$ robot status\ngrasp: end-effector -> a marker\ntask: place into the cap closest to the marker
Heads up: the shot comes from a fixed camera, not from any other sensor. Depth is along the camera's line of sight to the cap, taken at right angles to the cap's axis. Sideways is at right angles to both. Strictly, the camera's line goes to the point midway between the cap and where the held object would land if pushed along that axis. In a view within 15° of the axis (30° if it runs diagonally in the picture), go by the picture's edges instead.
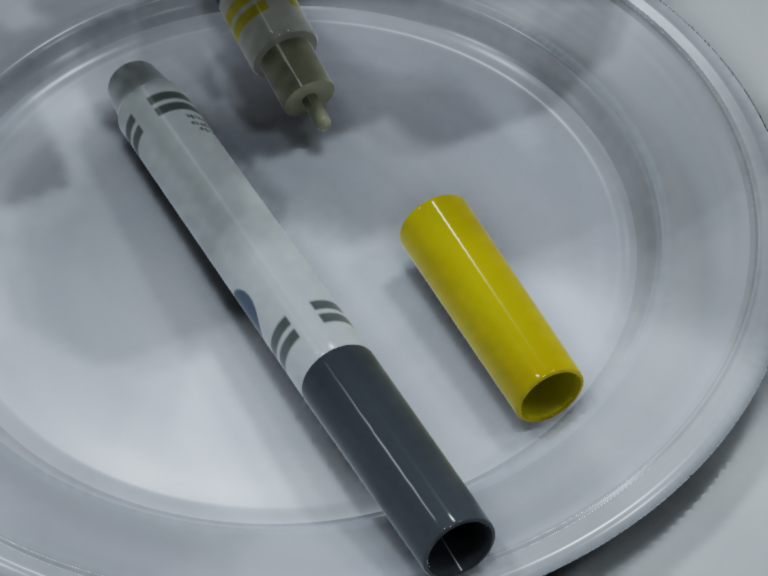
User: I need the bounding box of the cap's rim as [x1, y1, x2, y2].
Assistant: [400, 195, 466, 250]

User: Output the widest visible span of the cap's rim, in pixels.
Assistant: 74 px

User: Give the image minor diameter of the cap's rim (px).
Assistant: 43 px

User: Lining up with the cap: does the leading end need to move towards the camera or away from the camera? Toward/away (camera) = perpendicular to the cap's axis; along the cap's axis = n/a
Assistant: Towards

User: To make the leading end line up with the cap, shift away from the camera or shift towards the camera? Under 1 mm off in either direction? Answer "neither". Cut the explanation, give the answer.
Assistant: Towards

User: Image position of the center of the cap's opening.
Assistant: (433, 222)

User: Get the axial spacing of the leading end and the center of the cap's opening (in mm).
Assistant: 35 mm

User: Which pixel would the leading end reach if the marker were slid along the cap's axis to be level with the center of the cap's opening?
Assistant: (408, 253)

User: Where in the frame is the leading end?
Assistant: (326, 128)

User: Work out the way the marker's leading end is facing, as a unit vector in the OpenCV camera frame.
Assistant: [0.43, 0.79, -0.45]

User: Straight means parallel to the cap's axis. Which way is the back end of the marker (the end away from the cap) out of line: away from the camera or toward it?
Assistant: Toward it

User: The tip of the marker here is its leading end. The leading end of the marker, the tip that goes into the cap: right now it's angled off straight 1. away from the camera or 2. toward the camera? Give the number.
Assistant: 1

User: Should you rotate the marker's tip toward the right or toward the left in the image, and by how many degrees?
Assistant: Toward the right, 4°

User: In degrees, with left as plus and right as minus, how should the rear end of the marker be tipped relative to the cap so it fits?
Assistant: +4°
